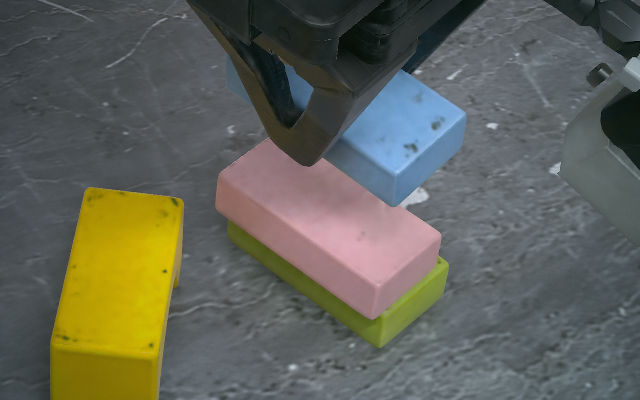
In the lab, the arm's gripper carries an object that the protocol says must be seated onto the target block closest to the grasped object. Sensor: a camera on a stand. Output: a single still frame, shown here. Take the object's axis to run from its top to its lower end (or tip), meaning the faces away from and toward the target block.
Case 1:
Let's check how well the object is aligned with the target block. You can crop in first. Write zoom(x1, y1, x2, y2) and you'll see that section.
zoom(140, 20, 500, 380)
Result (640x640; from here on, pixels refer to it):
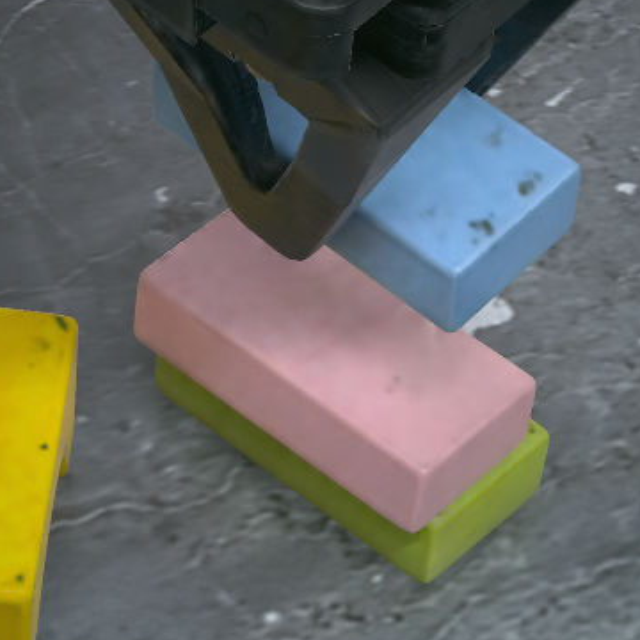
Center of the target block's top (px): (336, 324)
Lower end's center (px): (359, 175)
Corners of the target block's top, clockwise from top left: (134, 271), (255, 185), (542, 378), (425, 476)
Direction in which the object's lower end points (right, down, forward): [-0.03, 0.60, 0.80]
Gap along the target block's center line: 32.6 mm
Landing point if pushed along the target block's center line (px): (336, 324)
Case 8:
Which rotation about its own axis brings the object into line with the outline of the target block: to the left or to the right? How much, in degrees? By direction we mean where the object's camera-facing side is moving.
Right, 1 deg
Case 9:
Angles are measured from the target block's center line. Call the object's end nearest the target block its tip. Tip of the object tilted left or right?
Right
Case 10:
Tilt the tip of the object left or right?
Left
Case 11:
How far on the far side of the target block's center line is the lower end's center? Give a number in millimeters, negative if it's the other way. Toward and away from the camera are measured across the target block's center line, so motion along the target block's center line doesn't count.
0.1
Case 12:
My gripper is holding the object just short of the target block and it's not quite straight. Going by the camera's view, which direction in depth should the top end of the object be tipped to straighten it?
Away from the camera
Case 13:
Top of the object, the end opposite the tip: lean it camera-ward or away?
Away
